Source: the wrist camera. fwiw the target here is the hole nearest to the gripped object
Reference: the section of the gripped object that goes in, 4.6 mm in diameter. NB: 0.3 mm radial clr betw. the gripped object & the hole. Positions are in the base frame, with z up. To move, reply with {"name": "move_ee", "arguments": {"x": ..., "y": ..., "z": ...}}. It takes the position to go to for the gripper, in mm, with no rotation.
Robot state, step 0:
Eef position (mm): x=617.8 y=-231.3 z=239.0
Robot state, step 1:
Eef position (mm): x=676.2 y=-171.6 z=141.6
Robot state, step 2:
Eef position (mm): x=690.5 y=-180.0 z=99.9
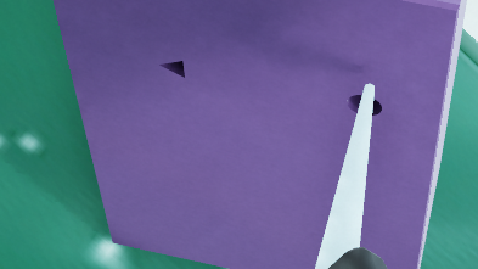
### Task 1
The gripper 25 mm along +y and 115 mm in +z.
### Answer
{"name": "move_ee", "arguments": {"x": 690.5, "y": -155.0, "z": 214.9}}
